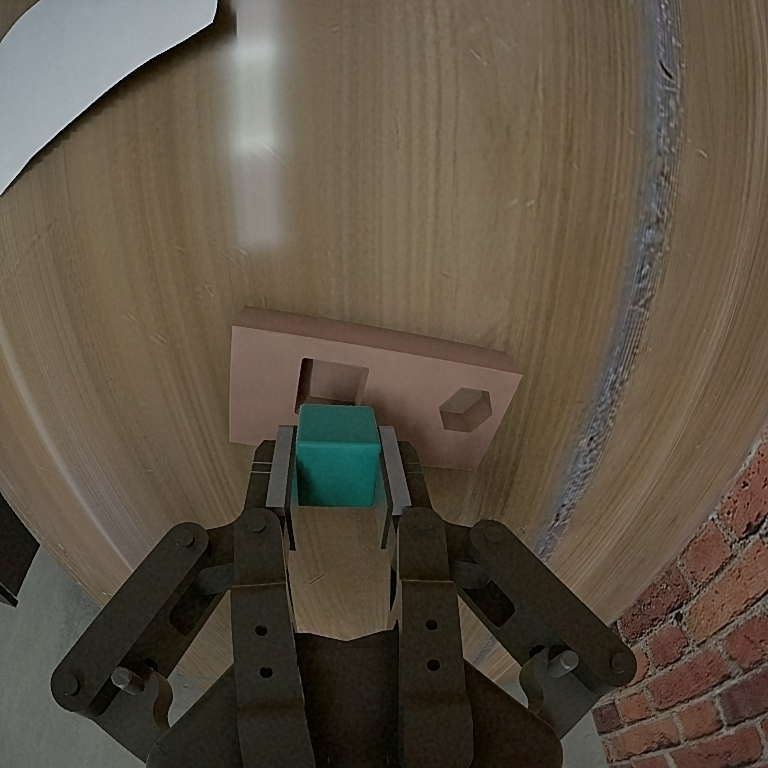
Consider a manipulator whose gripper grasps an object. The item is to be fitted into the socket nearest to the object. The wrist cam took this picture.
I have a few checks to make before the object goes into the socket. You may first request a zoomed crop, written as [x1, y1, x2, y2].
[210, 320, 410, 520]
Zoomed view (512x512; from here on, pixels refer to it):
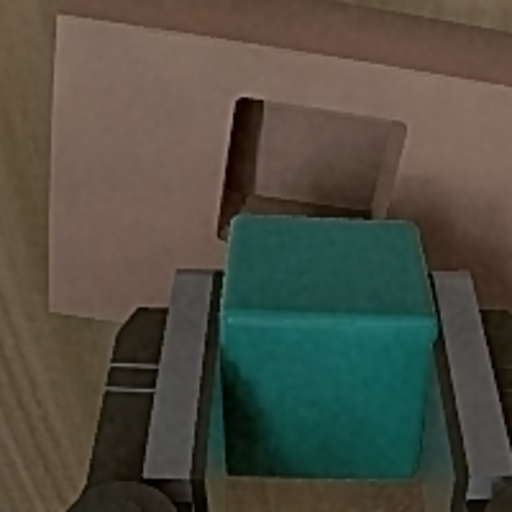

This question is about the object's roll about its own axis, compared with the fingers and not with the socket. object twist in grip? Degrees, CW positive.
+2°

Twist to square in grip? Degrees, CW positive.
-2°

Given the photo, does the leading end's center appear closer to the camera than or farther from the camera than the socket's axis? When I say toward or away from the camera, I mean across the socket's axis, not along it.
farther

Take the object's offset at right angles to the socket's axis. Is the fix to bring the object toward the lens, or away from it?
Toward the lens, 5 mm.

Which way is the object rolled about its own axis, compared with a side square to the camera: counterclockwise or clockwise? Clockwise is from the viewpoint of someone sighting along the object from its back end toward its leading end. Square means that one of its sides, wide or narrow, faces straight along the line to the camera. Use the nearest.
clockwise

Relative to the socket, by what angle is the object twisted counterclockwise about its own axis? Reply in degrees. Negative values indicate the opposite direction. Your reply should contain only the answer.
6

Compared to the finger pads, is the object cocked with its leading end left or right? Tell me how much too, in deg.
0°

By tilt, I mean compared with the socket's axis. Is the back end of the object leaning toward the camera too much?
Yes

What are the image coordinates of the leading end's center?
(319, 295)

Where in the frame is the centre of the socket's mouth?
(308, 183)

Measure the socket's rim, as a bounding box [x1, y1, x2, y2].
[215, 95, 409, 262]

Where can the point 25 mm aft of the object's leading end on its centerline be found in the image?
(324, 403)

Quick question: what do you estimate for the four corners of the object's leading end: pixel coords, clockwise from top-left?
(231, 210), (418, 218), (400, 370), (230, 364)

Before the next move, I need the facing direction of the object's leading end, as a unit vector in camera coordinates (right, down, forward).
[-0.13, -0.43, 0.89]

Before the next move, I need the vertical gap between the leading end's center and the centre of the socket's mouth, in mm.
23 mm

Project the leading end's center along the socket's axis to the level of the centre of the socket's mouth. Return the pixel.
(319, 206)

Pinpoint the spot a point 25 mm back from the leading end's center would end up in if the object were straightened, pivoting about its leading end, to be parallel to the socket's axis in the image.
(321, 420)
